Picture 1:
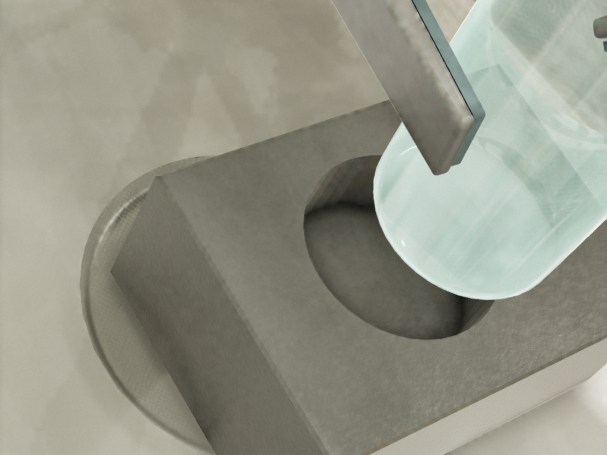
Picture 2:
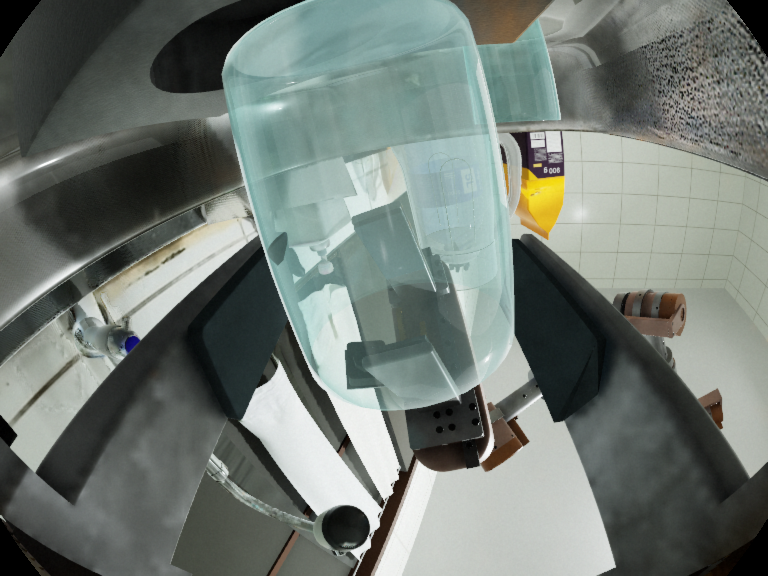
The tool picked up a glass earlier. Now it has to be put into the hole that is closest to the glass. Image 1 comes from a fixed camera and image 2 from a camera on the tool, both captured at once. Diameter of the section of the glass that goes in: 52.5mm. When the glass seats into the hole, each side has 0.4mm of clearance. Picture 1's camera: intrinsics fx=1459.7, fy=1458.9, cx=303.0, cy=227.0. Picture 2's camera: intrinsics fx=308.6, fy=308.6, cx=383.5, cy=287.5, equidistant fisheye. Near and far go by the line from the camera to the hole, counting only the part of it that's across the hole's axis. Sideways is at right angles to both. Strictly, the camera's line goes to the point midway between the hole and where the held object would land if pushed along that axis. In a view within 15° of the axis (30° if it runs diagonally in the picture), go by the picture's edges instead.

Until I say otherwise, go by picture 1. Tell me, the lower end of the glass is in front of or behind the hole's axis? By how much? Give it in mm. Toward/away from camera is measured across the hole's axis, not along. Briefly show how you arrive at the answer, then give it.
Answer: Picture 1: leading end at (462, 216), hole at (404, 244)
Picture 2: leading end at (343, 40), hole at (268, 49)
Let g be the gap along the axis, d the offset away from picture 1's camera, and s the offset to the right in picture 1
s ≈ 7.1 mm
In picture 1 it looks 14.4 mm out along the axis: 0.64 g + 0.77 d - 0.01 s = 14.4
In picture 2 it looks 1.5 mm out along the axis: 0.93 g - 0.27 d + 0.23 s = 1.5
Solving: g = 4.3 mm, d = 15.2 mm
So: Behind, 15.2 mm

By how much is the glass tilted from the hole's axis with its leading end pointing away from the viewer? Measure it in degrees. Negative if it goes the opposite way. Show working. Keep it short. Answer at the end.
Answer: If it were straight, the glass would be seen about 42° from end-on
It's seen about 43° from end-on
Its back end leans 43 - 42 = 1° away from the viewer, so its leading end points toward the viewer
So: -1

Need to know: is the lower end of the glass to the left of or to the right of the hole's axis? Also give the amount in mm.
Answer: Right, 7.1 mm
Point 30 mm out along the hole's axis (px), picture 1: (454, 178)
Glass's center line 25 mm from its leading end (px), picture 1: (506, 161)
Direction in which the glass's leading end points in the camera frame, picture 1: [-0.34, 0.53, 0.78]
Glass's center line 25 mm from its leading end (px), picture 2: (368, 148)
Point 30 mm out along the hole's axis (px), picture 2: (297, 169)
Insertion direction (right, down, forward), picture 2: [-0.20, -0.87, -0.46]
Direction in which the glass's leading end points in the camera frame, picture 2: [-0.21, -0.87, -0.45]
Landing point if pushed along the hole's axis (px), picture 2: (339, 23)
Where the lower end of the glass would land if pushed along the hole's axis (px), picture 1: (455, 225)
